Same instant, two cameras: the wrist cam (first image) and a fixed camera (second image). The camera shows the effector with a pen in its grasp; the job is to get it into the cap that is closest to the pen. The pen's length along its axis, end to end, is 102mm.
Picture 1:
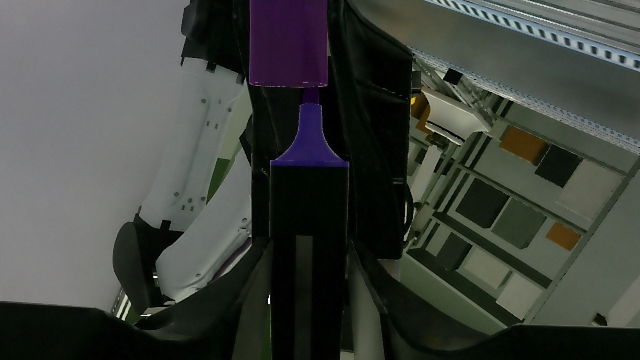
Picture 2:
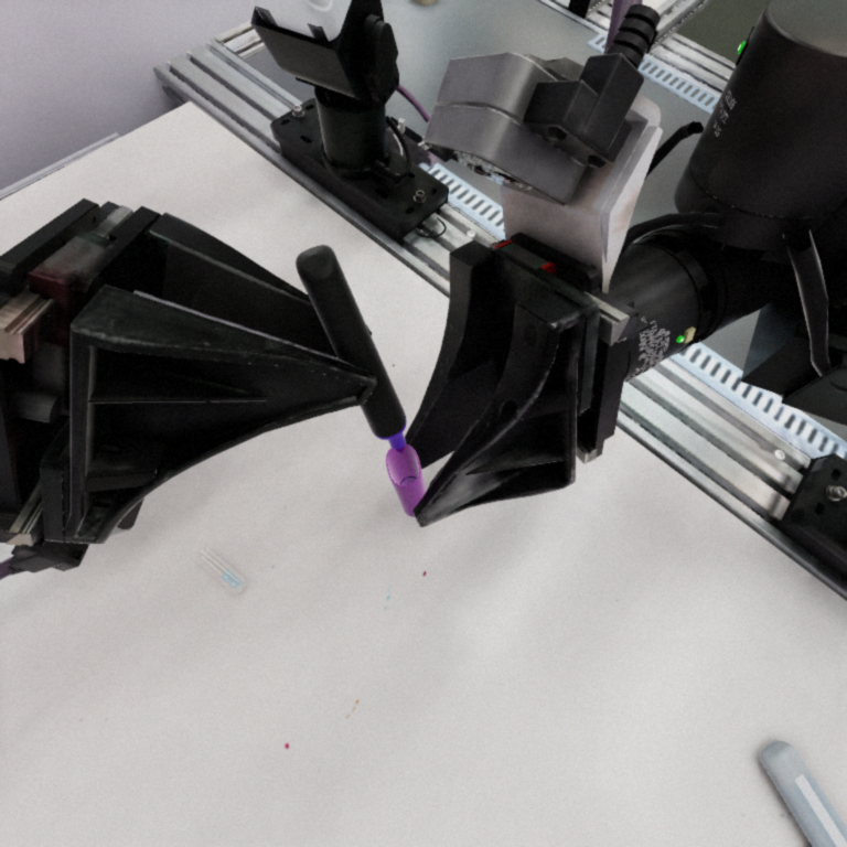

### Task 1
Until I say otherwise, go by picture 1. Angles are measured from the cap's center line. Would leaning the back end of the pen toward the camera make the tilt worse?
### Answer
Yes
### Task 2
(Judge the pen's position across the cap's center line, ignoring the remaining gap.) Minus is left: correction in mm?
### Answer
-7.9 mm
